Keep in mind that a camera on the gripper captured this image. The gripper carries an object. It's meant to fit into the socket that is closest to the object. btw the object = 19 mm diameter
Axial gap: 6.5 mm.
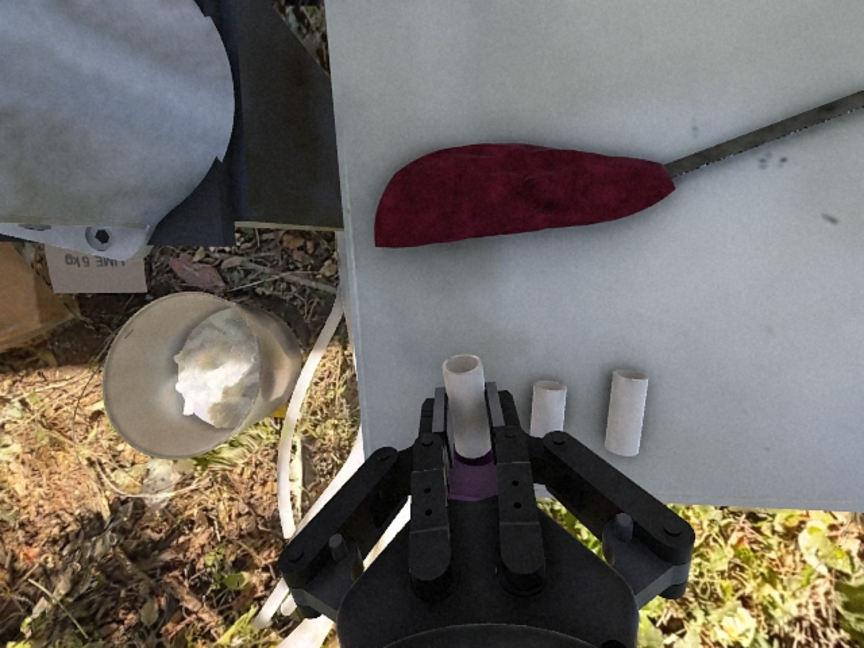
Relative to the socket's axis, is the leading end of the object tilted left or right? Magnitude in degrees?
right, 9 degrees
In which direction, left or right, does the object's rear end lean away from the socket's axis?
left
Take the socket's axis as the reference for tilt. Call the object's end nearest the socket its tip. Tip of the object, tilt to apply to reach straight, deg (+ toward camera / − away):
13°
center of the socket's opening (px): x=473, y=454
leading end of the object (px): x=473, y=445
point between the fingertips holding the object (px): x=468, y=407
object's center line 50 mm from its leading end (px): x=461, y=364
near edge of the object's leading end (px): x=473, y=458
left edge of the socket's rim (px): x=452, y=453
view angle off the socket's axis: 61 degrees
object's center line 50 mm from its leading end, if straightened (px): x=478, y=354
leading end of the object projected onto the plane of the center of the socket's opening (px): x=472, y=456
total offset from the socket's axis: 1.7 mm
